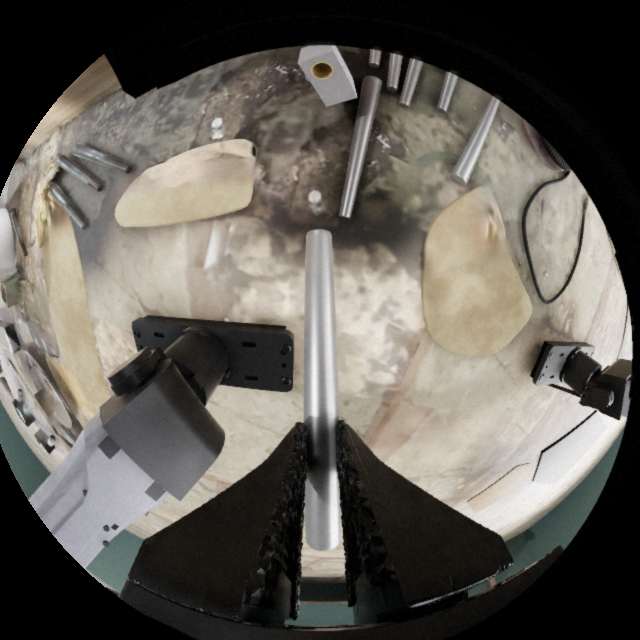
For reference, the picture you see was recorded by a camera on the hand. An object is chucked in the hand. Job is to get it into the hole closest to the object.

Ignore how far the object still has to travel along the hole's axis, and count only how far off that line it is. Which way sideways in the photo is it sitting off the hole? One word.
left
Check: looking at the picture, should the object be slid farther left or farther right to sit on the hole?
Farther right
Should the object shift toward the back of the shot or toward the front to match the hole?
Toward the front
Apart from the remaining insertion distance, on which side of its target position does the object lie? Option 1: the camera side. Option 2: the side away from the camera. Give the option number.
2
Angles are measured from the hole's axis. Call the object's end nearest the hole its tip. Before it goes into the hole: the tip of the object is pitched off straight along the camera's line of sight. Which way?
Toward the lens
